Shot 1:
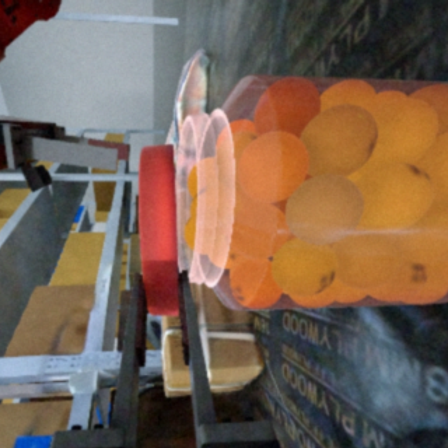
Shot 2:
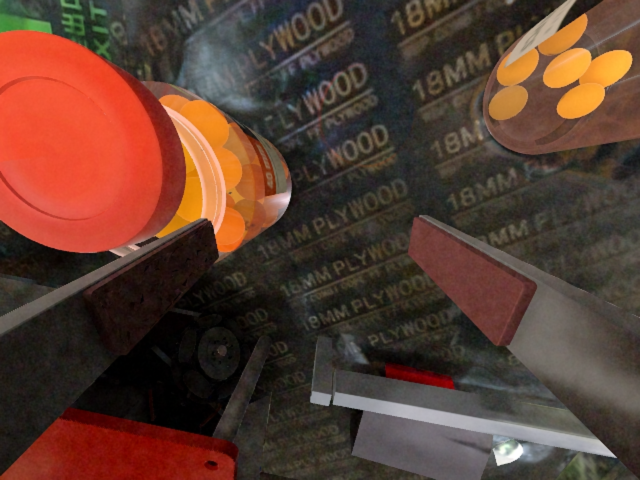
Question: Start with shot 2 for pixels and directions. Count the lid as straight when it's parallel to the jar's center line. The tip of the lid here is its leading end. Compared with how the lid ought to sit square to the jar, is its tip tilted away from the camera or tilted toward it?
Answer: Away from the camera
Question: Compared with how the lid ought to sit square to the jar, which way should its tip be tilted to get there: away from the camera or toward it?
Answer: Toward it
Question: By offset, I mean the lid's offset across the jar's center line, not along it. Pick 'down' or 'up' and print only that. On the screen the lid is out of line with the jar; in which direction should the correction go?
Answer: down
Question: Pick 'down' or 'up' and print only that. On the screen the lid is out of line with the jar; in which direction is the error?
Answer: up
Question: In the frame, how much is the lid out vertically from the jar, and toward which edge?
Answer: 19 mm, toward the top edge
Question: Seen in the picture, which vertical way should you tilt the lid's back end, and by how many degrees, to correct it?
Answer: Down, 3°
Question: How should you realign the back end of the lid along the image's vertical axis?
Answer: Tilt it down
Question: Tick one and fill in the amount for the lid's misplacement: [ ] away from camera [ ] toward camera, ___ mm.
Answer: Away from camera, 13 mm
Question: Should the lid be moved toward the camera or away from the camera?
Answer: toward the camera
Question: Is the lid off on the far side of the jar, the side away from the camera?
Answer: Yes
